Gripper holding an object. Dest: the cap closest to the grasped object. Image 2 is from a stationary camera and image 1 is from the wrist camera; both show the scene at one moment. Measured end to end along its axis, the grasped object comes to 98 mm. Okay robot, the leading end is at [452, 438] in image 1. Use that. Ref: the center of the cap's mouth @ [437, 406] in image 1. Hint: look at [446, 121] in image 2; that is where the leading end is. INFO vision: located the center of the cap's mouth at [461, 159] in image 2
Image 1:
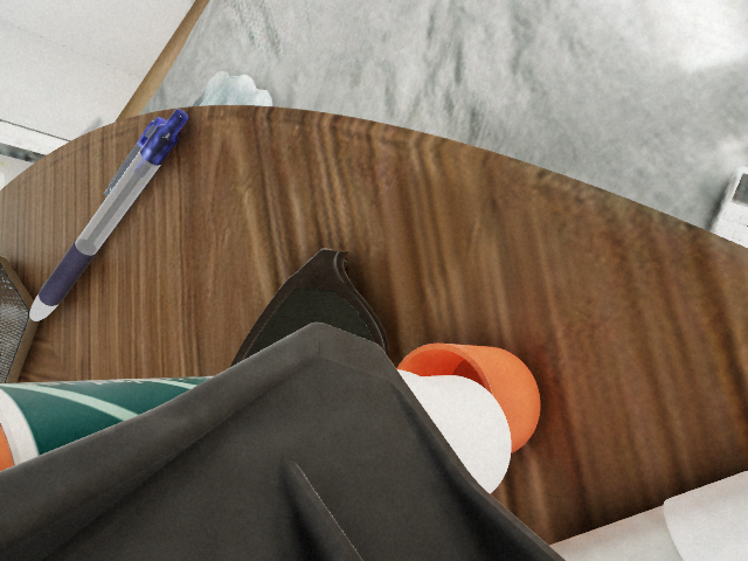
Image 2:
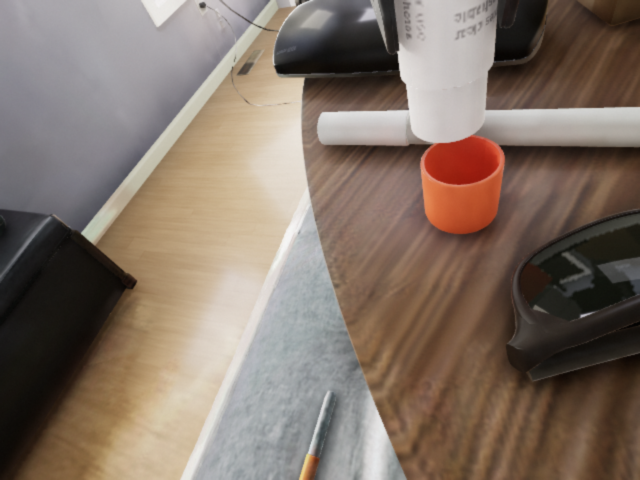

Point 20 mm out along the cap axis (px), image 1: [379, 412]
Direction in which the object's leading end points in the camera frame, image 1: [0.60, 0.10, 0.80]
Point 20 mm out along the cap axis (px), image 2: [462, 107]
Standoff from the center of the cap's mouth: 9 mm
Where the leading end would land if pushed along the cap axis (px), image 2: [447, 142]
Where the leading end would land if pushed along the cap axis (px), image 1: [476, 433]
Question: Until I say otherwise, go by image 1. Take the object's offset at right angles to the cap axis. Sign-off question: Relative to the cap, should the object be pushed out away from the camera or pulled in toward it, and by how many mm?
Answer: Out away from the camera, 8 mm
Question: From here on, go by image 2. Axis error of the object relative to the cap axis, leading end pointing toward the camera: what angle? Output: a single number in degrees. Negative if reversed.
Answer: 1.3
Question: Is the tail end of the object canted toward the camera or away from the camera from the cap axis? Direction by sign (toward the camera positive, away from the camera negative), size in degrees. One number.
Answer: -1.3
